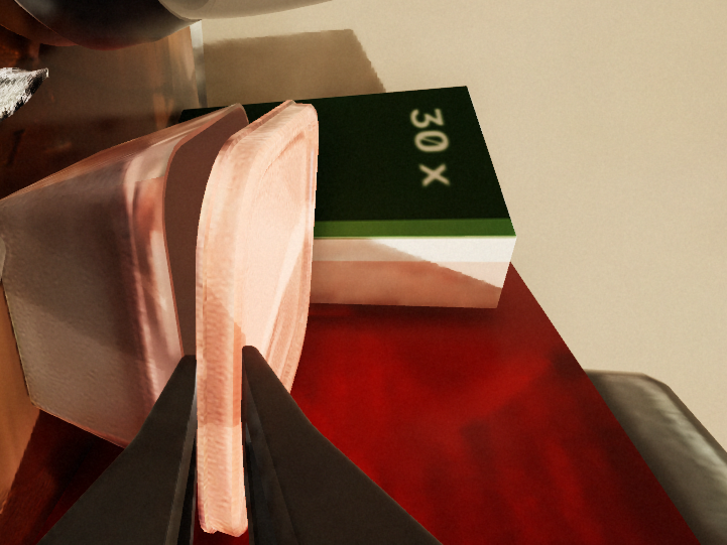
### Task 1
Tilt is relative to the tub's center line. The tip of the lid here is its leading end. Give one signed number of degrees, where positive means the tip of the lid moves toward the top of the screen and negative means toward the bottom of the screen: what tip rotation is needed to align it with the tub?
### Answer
-8

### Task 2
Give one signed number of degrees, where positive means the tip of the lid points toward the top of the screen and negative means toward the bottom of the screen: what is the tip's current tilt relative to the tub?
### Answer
8

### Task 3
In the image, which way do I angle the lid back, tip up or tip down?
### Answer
Tip down

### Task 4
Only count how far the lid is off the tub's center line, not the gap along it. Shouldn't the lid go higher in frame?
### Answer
Yes

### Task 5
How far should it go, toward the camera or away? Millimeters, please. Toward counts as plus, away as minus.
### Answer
-3 mm
